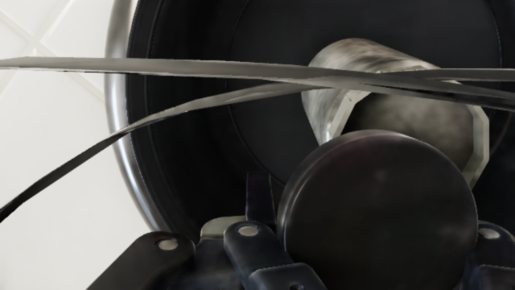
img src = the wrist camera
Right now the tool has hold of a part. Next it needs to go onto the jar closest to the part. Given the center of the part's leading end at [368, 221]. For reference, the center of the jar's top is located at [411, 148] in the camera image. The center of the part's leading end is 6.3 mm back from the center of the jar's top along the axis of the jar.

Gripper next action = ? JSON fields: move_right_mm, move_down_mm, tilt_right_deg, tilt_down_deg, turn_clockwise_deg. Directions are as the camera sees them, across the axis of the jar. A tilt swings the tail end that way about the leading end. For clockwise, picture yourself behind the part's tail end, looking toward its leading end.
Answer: {"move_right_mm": 10.7, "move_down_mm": -16.3, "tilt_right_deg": -5, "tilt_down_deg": 7, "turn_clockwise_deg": 0}
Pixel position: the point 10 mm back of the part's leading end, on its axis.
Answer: [381, 234]
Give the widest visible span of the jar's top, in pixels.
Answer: 162
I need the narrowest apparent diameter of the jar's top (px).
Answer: 147
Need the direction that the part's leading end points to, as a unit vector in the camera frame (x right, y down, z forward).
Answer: [-0.09, -0.16, 0.98]
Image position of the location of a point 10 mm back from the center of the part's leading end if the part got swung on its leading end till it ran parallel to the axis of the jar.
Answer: [377, 239]
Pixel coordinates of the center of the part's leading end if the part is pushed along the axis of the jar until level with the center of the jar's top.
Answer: [363, 210]
